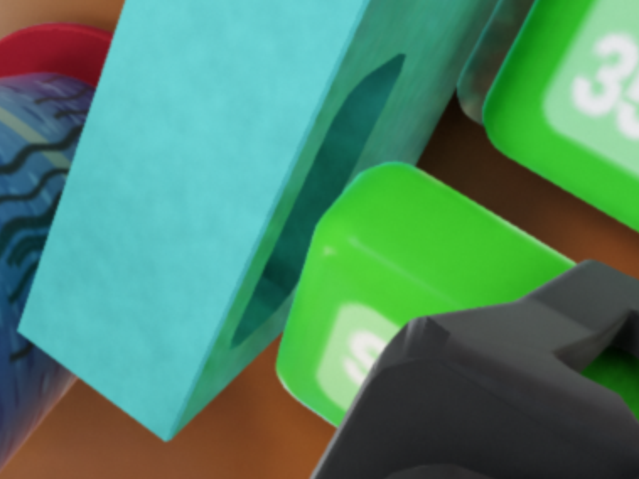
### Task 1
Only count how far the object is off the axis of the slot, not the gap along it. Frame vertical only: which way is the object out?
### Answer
Toward the bottom
